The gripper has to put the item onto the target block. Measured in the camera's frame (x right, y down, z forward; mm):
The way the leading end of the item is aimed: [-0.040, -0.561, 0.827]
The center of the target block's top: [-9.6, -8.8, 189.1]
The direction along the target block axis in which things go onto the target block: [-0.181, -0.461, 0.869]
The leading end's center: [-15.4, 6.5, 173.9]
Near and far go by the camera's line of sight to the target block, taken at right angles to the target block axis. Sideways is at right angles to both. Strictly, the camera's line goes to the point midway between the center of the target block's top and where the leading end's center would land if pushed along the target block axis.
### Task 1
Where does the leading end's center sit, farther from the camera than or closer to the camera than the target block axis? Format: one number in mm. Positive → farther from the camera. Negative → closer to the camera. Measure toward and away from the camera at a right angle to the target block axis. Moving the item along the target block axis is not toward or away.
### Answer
4.4

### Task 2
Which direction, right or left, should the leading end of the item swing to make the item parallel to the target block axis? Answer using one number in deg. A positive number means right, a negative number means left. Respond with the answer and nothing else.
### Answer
-9

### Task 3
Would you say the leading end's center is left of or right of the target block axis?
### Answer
left

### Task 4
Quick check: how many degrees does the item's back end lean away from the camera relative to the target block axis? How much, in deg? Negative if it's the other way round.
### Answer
5
